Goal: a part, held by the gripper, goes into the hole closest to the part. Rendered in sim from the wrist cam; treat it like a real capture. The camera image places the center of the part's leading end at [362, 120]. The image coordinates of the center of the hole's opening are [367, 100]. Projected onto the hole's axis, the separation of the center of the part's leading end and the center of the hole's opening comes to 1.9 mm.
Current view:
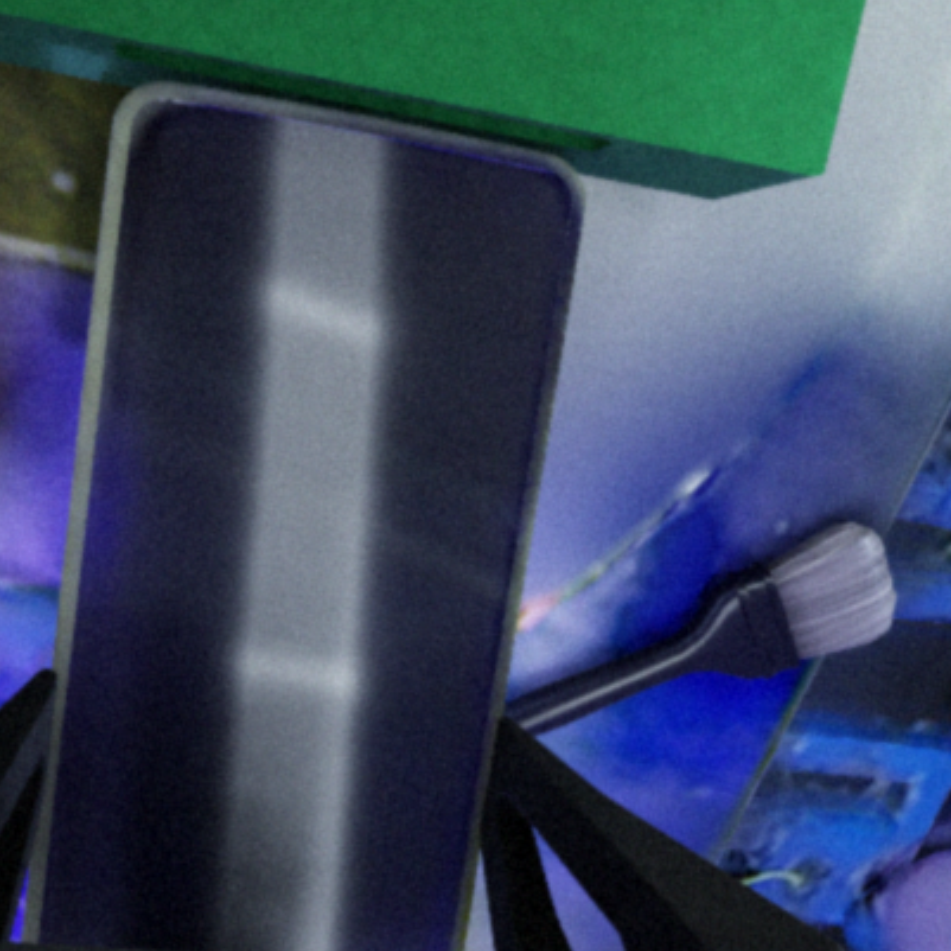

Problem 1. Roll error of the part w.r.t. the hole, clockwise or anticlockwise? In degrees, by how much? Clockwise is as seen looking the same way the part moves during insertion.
Clockwise, 1.3 degrees
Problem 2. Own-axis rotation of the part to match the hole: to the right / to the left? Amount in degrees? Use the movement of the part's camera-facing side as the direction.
Left, 1.3 degrees
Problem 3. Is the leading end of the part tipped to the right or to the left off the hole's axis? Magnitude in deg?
Left, 1.0 degrees
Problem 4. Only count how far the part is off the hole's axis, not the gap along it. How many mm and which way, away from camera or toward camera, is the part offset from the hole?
6.3 mm away from the camera.
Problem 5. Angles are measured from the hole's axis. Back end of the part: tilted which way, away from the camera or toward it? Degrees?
Toward the camera, 3.6°
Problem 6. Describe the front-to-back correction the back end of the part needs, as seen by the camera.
Leaning away from the camera
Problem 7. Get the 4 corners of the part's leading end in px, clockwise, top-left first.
[146, 70], [572, 153], [552, 164], [148, 87]
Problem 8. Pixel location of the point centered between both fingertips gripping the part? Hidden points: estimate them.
[278, 721]
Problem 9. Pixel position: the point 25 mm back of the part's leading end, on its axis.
[340, 274]
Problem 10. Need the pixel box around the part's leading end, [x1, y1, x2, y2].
[146, 70, 572, 164]
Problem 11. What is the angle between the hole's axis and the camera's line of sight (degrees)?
78.0 degrees
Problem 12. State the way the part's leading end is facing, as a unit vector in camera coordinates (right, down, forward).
[0.14, -0.98, -0.13]
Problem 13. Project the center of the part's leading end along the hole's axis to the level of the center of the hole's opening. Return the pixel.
[364, 108]
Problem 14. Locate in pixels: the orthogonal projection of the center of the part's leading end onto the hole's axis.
[365, 112]
